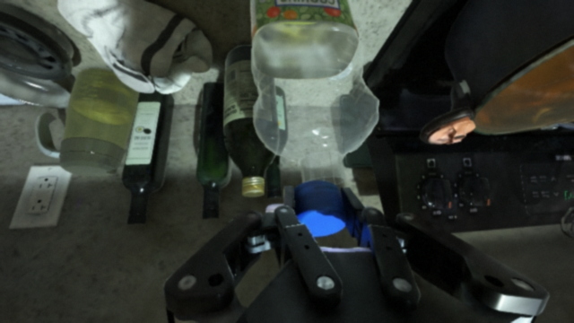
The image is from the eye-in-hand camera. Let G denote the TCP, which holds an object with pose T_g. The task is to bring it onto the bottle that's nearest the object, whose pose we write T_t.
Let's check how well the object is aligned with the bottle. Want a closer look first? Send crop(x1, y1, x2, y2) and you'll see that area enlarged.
crop(270, 140, 380, 250)
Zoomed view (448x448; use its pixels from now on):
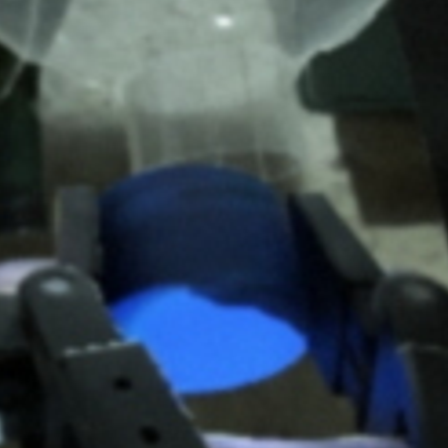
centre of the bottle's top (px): [218, 172]
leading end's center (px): [182, 225]
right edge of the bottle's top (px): [307, 162]
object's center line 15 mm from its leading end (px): [190, 290]
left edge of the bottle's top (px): [132, 182]
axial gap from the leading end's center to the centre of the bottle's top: 10.3 mm
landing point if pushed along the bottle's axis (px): [176, 176]

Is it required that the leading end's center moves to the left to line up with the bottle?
no

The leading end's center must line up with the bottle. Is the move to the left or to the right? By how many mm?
8.7 mm right

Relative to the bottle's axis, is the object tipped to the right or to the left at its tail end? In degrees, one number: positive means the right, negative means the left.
0

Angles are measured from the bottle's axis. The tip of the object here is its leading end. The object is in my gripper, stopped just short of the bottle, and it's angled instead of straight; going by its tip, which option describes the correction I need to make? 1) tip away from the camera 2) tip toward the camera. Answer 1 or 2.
2

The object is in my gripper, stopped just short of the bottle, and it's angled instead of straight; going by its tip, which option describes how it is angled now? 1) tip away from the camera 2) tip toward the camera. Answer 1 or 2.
1
